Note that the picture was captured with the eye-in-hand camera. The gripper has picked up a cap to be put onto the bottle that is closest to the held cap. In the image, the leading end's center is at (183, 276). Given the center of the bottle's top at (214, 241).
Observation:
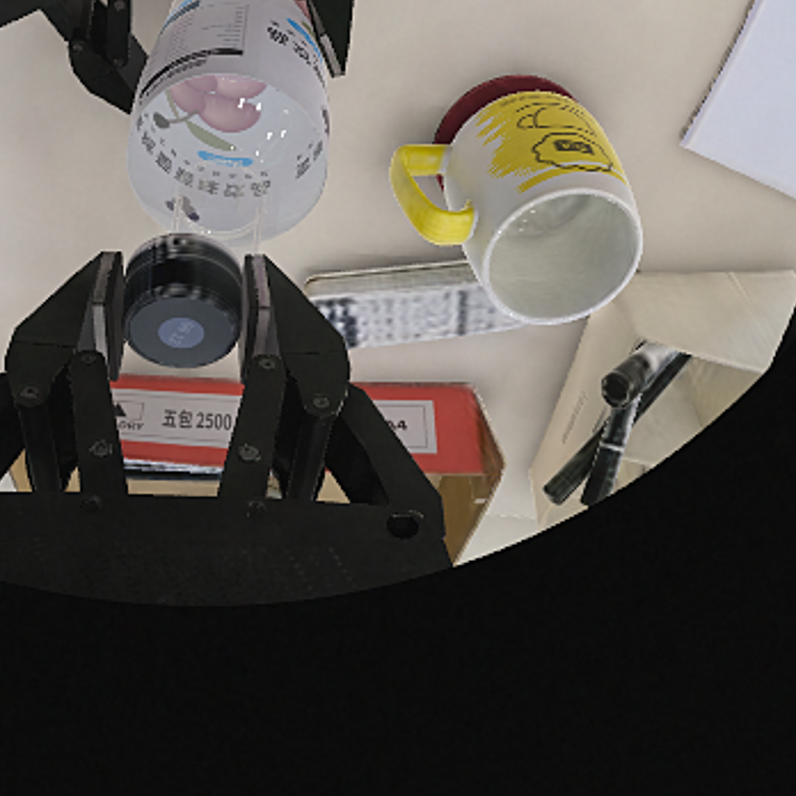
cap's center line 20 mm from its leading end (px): (180, 332)
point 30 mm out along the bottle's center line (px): (203, 319)
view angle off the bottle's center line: 39°
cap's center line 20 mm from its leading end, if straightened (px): (173, 330)
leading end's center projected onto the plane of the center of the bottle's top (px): (187, 254)
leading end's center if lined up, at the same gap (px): (211, 264)
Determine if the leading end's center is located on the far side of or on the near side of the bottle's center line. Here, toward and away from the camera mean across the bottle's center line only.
far side
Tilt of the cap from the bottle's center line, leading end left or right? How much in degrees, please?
left, 5°
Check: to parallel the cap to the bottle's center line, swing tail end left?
yes
